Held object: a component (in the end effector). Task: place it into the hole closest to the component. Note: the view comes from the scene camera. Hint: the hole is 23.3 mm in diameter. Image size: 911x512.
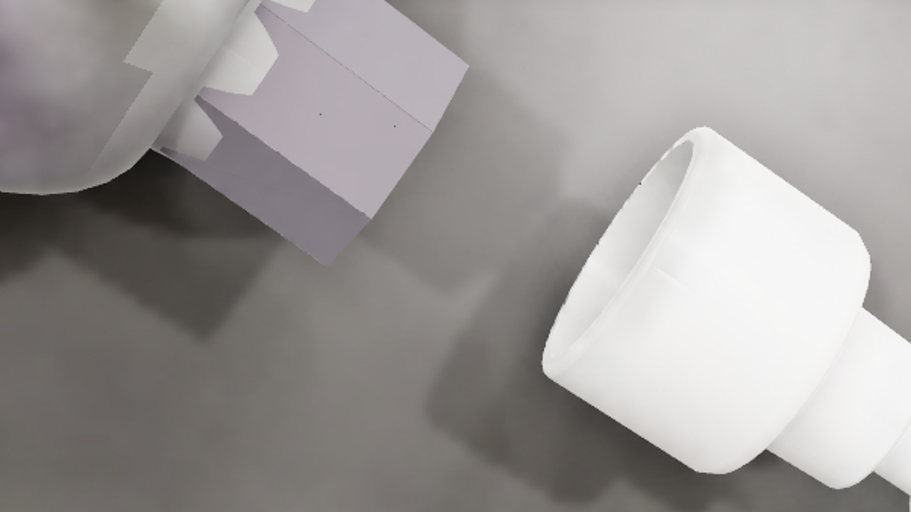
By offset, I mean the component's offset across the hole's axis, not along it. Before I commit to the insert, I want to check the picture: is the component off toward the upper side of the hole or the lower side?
It's off toward the lower side in the picture.
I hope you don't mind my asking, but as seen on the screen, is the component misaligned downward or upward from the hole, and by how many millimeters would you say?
Downward, 4.5 mm
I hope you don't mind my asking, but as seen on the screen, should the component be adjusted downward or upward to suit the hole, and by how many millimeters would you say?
Upward, 4.5 mm
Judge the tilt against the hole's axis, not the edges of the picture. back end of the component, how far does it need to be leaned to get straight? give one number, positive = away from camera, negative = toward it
+4.5°
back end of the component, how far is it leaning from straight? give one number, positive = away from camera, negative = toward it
-4.5°
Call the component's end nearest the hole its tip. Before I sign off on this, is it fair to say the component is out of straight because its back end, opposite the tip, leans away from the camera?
No
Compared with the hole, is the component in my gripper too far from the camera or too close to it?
It's too close to the camera.
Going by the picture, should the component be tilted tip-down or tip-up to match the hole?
tip-up
